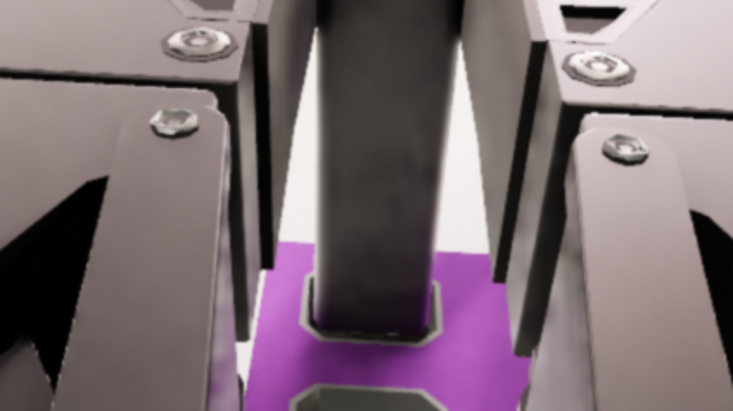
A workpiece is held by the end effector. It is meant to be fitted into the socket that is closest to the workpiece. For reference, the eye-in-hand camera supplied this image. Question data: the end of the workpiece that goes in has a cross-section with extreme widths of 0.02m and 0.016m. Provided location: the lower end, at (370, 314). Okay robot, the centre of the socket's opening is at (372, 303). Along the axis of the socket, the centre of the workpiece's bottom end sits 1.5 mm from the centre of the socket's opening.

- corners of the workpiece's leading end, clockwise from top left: (326, 288), (417, 293), (418, 341), (321, 336)
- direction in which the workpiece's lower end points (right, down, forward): [-0.06, 0.78, 0.63]
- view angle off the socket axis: 48°
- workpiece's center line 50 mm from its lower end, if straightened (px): (392, 64)
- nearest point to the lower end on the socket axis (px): (372, 297)
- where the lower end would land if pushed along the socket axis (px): (370, 320)
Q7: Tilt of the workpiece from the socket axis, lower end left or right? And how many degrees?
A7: right, 1°
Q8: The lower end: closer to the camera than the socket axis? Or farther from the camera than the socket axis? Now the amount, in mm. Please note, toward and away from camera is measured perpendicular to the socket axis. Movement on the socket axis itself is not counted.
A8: closer, 4.7 mm
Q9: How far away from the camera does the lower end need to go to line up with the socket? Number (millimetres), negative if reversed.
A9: 4.7
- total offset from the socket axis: 4.7 mm
